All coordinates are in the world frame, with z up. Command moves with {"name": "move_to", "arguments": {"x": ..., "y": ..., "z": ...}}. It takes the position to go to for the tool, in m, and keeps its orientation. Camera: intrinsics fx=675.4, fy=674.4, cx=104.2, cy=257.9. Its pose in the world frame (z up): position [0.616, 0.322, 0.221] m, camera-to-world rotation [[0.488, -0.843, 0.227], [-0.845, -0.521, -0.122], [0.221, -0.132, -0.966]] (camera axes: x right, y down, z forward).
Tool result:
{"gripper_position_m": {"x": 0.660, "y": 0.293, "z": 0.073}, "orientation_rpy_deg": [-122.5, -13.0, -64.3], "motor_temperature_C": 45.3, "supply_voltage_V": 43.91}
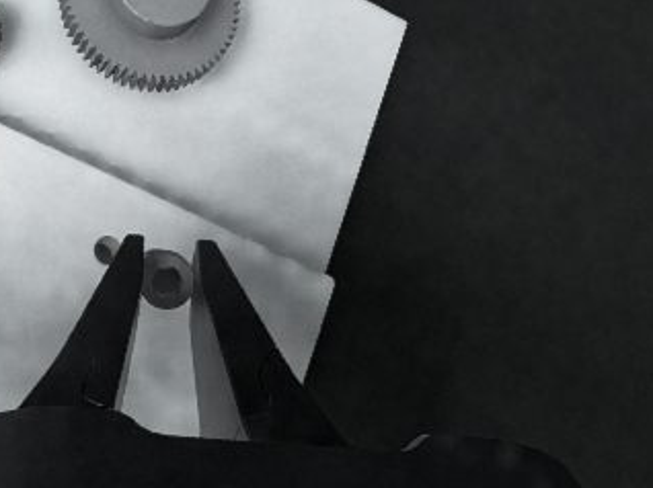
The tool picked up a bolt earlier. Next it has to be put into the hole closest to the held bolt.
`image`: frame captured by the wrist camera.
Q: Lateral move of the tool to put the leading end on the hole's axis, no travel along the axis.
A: {"name": "move_to", "arguments": {"x": 0.664, "y": 0.302, "z": 0.073}}
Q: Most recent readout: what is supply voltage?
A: 43.91 V
